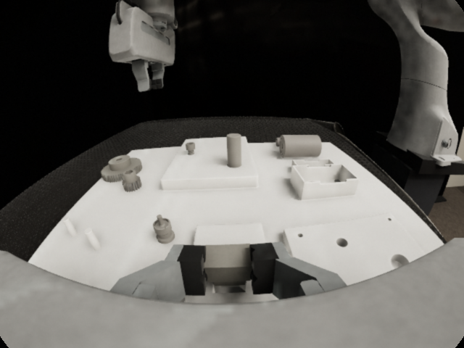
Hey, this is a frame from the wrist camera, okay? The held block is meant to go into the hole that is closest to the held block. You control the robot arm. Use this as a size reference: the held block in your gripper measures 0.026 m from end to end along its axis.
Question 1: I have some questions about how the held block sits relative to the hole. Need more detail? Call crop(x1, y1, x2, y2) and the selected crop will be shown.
crop(170, 230, 270, 330)
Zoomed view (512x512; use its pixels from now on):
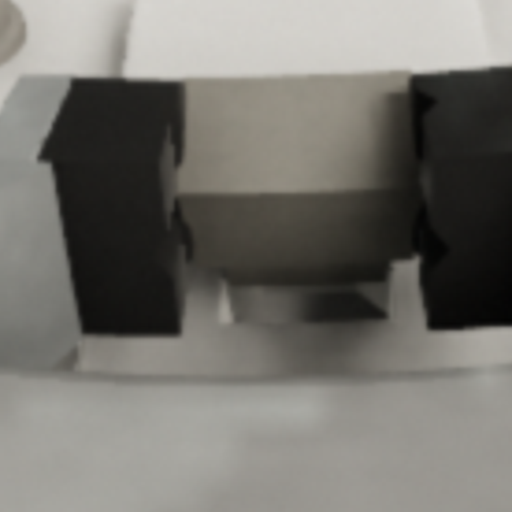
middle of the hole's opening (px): [306, 283]
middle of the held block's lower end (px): [306, 252]
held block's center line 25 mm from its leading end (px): [298, 136]
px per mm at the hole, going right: 9.2
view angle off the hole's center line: 30°
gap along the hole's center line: 4.4 mm
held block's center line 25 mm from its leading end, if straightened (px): [294, 107]
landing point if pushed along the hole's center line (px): [307, 272]
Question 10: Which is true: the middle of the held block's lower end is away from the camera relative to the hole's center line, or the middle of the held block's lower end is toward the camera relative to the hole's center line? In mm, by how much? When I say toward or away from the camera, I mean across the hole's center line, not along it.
away, 1.5 mm
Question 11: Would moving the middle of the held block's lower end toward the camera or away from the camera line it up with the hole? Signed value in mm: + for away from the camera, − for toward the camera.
-1.5
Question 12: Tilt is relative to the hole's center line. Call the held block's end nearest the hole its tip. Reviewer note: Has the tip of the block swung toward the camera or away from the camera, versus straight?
The tip has swung 8° away from the camera.
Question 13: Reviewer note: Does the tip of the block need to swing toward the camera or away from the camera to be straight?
The tip needs to swing 8° toward the camera.
